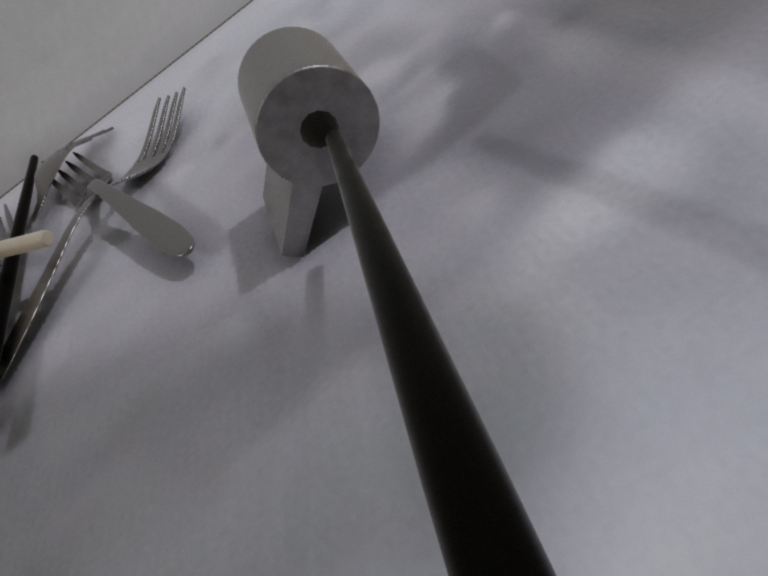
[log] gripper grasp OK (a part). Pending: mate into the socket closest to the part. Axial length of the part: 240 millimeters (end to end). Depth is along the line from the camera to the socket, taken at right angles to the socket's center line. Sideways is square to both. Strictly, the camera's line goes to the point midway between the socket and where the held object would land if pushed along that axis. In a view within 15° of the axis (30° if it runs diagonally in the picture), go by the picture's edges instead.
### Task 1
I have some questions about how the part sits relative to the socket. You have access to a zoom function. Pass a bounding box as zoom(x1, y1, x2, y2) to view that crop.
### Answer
zoom(240, 70, 380, 210)
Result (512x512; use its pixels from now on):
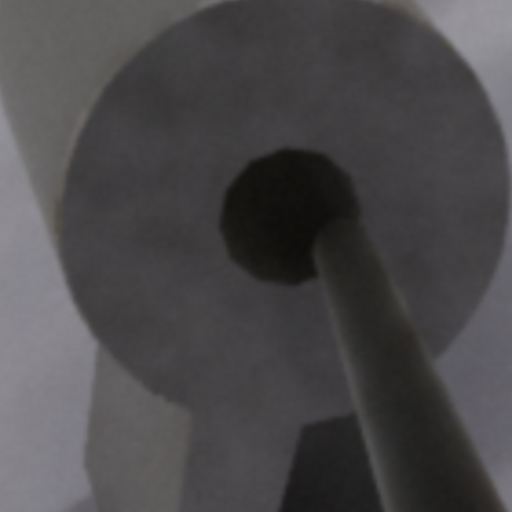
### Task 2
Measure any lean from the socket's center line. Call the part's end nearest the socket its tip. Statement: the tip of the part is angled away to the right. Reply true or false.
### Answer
true
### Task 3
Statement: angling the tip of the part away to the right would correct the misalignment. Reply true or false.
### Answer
false
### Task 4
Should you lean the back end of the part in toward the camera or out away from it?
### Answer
away
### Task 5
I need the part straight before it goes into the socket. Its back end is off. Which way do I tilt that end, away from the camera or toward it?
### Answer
Away from the camera.
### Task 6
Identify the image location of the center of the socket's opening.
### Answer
x=290, y=218
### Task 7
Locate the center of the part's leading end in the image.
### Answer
x=342, y=247
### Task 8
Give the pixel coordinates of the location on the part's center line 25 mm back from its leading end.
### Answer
x=373, y=327
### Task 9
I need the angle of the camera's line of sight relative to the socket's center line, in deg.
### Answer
24
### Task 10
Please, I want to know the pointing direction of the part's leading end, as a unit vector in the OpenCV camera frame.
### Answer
[-0.14, -0.40, 0.90]
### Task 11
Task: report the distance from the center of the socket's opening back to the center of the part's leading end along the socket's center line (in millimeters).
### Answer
9.8
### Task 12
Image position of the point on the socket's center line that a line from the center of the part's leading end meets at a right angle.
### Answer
x=318, y=266
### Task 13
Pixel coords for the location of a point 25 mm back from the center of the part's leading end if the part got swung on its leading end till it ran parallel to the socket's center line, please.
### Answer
x=429, y=391
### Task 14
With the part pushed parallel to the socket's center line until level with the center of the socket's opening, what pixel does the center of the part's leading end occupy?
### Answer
x=313, y=199
